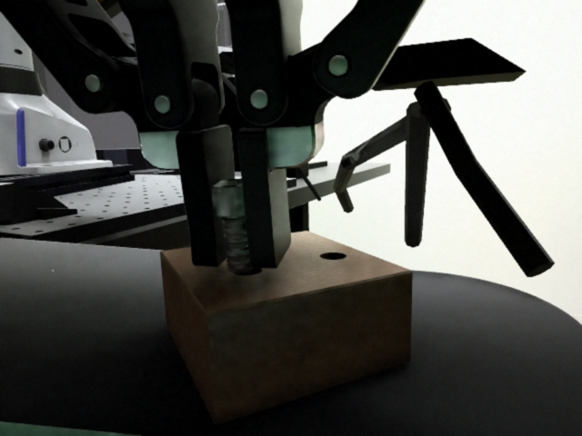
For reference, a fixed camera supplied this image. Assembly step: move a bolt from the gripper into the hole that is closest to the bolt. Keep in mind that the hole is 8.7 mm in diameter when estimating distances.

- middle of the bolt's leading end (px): (240, 267)
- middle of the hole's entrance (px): (247, 270)
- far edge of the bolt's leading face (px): (240, 262)
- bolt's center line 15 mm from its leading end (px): (235, 217)
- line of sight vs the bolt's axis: 67°
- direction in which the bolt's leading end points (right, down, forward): [0.06, 0.95, 0.29]
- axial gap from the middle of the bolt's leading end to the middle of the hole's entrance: 3 mm
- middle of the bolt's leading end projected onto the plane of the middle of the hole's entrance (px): (241, 276)
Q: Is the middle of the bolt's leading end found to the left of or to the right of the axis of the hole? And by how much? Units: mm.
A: left, 2 mm
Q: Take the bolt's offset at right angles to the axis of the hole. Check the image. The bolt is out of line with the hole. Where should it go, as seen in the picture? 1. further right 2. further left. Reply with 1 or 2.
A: 1
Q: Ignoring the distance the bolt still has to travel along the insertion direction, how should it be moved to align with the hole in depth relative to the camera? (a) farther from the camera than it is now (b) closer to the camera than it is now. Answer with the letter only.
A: a
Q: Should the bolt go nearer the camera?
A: No
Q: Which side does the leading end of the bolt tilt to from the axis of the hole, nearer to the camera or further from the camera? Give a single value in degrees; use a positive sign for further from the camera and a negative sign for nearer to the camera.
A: +6
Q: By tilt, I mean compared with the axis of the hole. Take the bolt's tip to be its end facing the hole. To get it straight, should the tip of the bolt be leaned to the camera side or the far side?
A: Lean it 6° to the camera side.
